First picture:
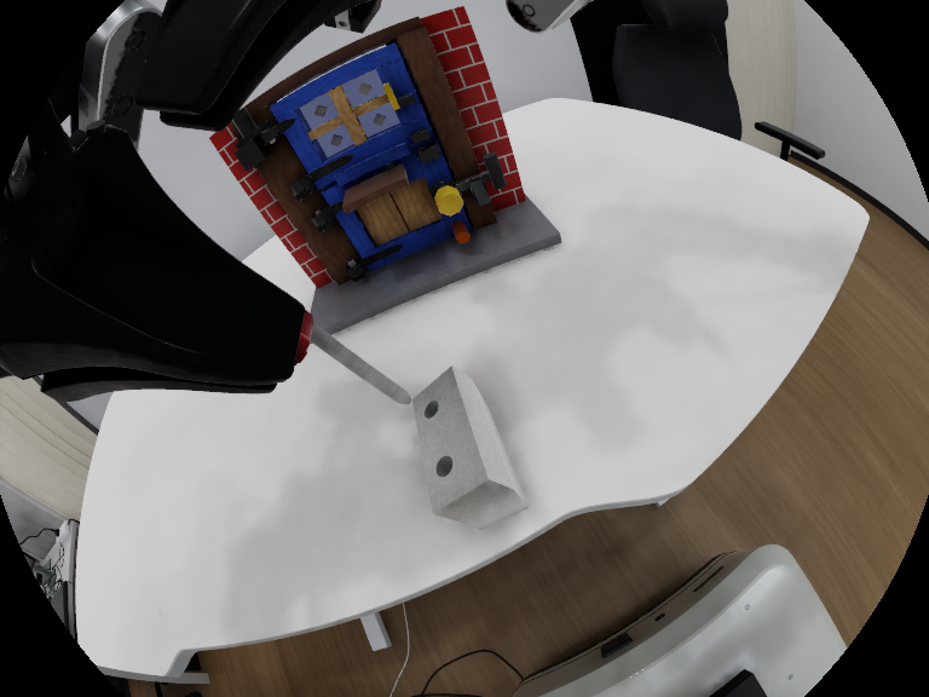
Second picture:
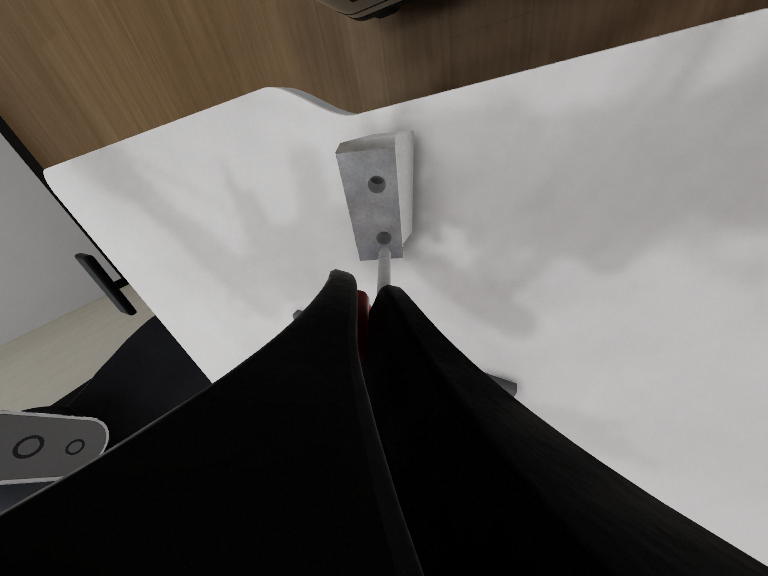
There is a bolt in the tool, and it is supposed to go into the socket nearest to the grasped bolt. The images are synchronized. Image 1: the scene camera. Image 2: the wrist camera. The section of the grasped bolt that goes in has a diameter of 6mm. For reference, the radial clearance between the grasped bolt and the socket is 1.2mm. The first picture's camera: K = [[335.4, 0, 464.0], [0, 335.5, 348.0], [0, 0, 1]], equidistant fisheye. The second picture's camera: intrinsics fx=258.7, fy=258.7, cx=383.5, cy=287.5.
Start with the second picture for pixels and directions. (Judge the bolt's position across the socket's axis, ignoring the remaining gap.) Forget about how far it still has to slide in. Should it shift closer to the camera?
No

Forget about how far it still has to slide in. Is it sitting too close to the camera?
Yes

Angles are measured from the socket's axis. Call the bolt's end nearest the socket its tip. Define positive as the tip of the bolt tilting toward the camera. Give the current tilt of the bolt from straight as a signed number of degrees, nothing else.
5.1

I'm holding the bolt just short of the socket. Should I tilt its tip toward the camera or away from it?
Away from the camera.

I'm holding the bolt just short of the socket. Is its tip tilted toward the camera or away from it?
Toward the camera.
